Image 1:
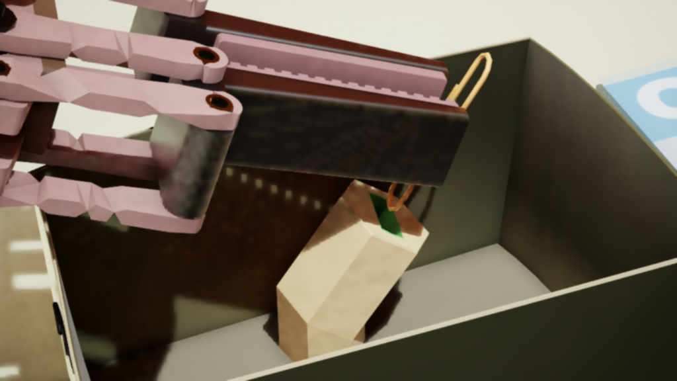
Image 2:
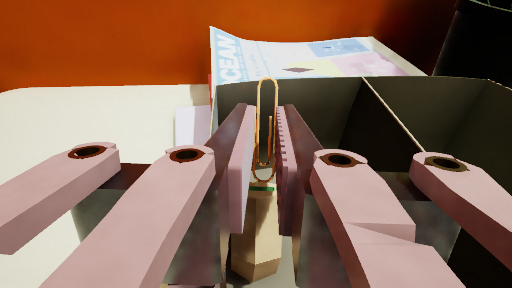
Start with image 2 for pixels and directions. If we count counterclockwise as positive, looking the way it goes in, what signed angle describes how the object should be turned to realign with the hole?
3.9°

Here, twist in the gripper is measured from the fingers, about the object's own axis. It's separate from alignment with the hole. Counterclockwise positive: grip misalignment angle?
-5.1°

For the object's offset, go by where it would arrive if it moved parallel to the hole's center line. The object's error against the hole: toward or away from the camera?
Toward

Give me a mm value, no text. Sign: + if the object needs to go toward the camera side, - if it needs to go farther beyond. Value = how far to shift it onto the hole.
-2.3

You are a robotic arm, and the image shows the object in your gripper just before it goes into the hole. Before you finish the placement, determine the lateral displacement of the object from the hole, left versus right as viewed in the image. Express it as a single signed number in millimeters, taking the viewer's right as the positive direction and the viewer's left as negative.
+2.5 mm

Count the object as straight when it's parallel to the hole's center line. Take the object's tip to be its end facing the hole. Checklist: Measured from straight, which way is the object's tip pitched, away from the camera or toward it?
The tip is pitched 3.4° away from the camera.

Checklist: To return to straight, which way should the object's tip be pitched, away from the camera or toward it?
The tip should be pitched 3.4° toward the camera.

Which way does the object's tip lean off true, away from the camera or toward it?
Away
